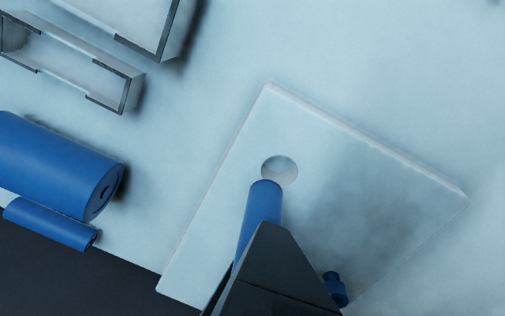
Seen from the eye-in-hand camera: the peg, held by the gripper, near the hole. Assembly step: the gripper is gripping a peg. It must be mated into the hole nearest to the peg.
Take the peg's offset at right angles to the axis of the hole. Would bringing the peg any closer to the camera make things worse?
No
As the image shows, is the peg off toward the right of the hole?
No
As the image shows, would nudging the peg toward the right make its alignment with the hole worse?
No
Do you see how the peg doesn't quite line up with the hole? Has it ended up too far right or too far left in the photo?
It's ended up too far left.
